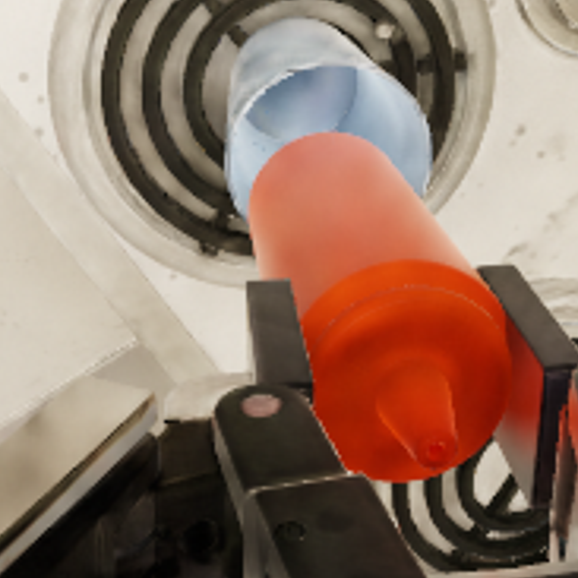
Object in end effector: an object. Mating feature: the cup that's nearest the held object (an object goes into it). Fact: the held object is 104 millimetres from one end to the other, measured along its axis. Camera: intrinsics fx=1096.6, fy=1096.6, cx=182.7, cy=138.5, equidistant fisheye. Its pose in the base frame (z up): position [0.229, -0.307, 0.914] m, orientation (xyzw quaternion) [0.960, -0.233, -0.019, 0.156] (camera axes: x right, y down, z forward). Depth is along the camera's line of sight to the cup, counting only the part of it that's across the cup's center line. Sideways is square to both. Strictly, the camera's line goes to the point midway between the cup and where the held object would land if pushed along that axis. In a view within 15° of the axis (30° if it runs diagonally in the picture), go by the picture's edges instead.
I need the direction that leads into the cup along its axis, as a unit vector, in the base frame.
[0.00, 0.00, -1.00]
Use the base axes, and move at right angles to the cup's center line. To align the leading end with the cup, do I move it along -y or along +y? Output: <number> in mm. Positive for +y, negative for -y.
0.1
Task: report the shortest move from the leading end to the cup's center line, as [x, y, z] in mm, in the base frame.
[4.9, 0.1, 0.0]
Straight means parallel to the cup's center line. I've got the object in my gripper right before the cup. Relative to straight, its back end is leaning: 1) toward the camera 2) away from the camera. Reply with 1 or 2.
1
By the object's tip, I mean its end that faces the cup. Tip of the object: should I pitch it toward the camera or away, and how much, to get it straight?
Toward, 5°
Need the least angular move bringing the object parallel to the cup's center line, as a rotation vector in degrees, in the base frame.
[5, -1, 0]
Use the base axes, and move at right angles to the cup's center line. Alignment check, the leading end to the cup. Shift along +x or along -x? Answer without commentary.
+x
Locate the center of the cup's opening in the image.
[330, 162]
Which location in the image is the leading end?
[326, 207]
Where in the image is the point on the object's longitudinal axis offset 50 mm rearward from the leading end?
[365, 293]
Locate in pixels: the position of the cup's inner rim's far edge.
[367, 245]
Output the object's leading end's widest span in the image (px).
157 px
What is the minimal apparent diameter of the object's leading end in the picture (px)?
148 px
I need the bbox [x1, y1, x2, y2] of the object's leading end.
[247, 130, 402, 281]
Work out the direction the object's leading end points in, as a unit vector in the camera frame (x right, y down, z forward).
[-0.01, -0.23, 0.97]
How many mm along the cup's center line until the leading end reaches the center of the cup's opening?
21.5 mm
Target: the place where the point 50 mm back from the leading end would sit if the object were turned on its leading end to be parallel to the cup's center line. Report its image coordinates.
[372, 315]
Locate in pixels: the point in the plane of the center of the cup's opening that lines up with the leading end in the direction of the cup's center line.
[311, 172]
